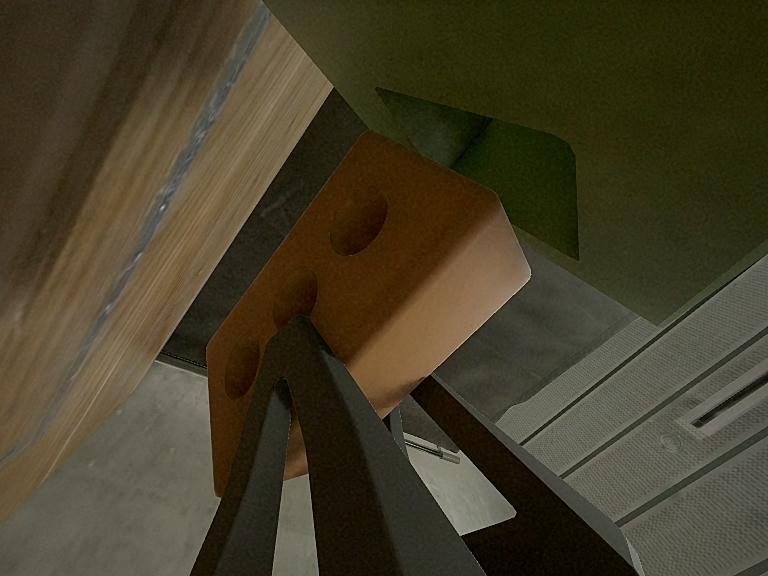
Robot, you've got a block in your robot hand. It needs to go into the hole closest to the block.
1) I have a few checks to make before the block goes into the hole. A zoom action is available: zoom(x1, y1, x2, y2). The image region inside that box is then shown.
zoom(260, 0, 690, 430)
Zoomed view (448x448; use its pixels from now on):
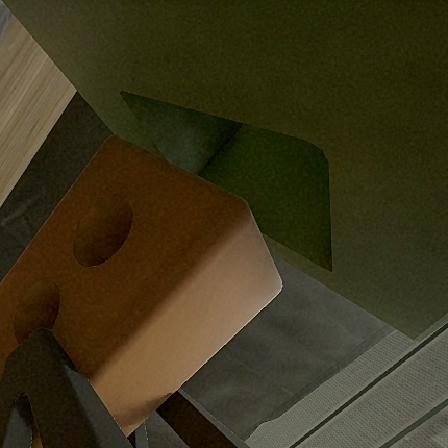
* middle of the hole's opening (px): [222, 179]
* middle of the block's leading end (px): [198, 204]
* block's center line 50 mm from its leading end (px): [89, 328]
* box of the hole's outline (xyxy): [115, 88, 332, 273]
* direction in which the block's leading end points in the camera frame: [0.65, -0.73, -0.22]
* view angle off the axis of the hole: 73.1°
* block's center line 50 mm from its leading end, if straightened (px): [91, 329]
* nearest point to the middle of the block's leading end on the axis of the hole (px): [201, 203]
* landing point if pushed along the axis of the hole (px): [217, 181]
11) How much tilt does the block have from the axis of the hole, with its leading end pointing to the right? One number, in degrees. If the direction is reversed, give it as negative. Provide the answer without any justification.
0.7
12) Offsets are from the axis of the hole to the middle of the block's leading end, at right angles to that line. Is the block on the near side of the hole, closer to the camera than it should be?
No
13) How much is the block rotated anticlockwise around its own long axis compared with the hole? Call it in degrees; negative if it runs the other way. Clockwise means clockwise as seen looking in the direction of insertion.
0.6
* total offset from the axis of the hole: 4 mm
